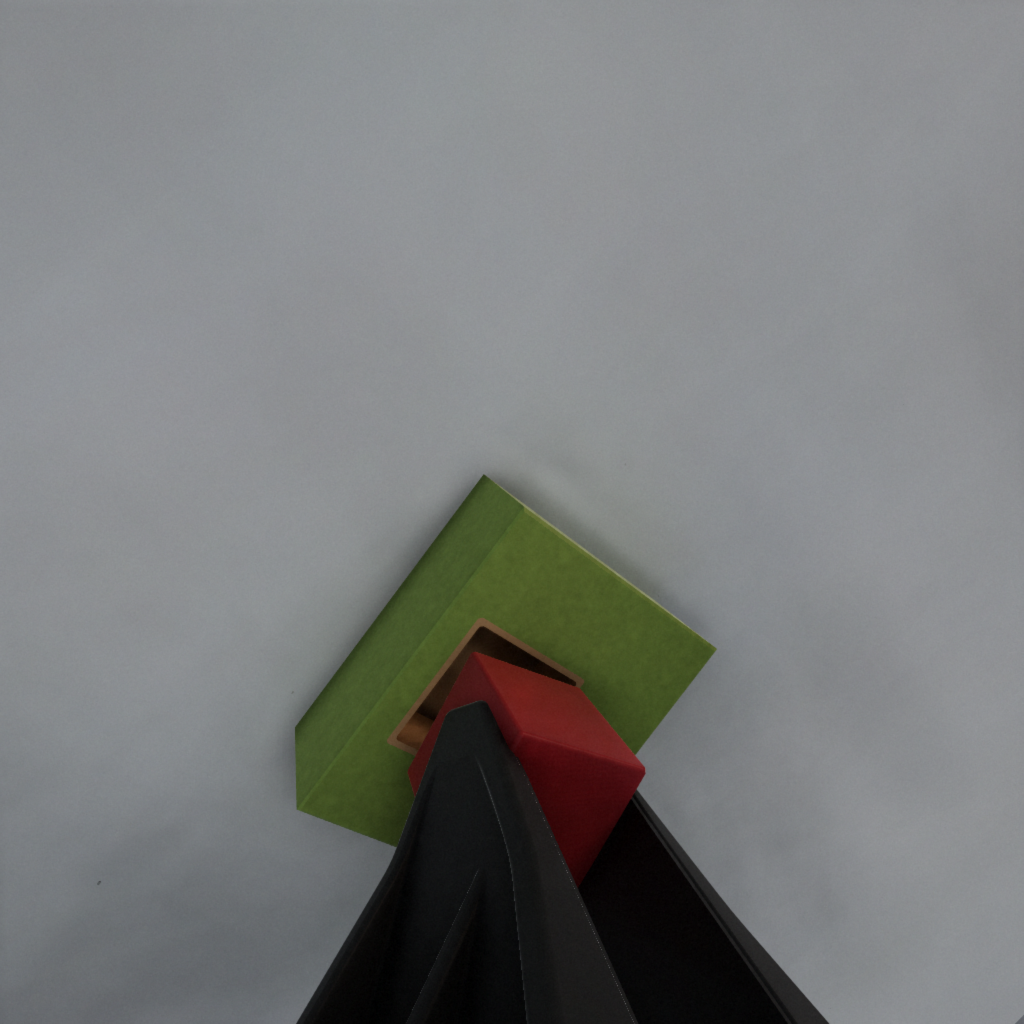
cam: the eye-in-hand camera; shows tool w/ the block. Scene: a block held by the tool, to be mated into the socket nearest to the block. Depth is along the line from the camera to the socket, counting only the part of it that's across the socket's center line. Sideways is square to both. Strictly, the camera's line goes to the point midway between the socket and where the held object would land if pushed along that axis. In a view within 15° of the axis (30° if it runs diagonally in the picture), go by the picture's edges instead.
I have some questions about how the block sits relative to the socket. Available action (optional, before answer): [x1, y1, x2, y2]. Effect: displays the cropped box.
[340, 500, 700, 860]
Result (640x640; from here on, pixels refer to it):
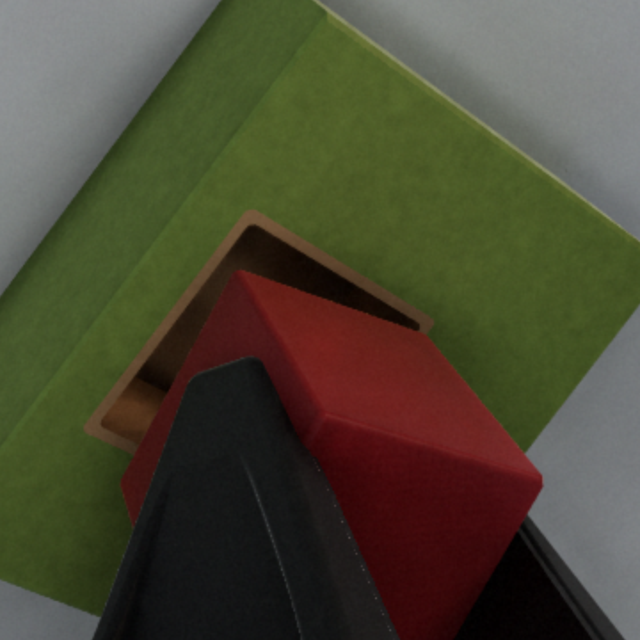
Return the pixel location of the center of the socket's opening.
[266, 373]
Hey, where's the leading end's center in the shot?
[277, 405]
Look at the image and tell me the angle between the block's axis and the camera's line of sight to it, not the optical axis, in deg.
40
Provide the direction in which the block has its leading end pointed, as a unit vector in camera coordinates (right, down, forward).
[-0.33, -0.28, 0.90]
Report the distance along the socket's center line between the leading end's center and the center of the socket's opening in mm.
6.4 mm
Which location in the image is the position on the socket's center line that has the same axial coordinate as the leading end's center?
[281, 402]
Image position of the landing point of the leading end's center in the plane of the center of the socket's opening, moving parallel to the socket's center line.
[262, 375]
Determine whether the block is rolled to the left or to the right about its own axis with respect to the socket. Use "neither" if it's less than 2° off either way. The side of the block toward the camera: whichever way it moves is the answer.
left
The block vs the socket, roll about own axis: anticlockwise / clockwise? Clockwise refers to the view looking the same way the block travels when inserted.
anticlockwise
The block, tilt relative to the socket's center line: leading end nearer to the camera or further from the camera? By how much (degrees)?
0°
